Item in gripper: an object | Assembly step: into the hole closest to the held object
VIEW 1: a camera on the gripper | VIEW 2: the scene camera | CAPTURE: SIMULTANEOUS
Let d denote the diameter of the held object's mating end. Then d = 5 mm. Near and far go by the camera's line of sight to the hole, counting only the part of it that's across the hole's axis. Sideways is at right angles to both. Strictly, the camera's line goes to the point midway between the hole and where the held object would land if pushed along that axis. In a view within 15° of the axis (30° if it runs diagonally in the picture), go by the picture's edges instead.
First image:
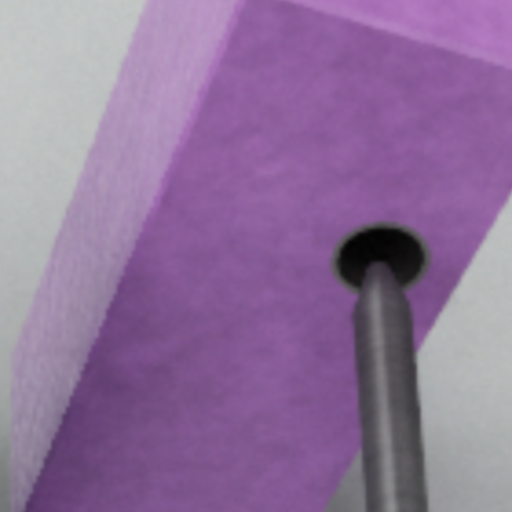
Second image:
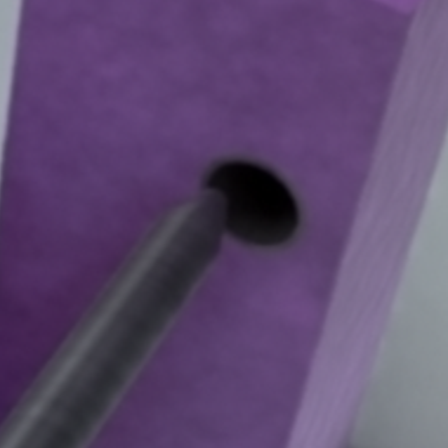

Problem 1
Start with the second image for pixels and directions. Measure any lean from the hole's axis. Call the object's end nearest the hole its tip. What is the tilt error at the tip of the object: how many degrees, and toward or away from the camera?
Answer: 2.0° toward the camera
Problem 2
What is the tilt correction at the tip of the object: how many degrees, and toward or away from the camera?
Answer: 2.0° away from the camera
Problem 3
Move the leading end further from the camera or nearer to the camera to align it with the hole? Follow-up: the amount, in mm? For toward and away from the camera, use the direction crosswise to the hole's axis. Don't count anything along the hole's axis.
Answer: Further, 2 mm
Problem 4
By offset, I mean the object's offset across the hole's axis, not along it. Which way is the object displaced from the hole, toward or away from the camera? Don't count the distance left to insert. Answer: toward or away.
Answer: toward
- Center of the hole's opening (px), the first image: (380, 260)
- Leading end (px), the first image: (378, 266)
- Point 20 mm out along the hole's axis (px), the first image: (393, 442)
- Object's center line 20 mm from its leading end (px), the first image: (393, 461)
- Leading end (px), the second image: (217, 196)
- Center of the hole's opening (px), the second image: (252, 204)
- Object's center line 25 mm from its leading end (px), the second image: (51, 426)
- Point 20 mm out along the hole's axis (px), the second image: (124, 365)
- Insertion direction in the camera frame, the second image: [0.29, -0.61, 0.74]
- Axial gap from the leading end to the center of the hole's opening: 4 mm
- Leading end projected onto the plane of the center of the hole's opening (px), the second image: (239, 169)
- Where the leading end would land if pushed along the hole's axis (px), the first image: (376, 233)
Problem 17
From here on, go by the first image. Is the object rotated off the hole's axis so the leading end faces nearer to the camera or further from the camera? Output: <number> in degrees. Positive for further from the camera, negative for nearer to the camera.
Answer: -3.2
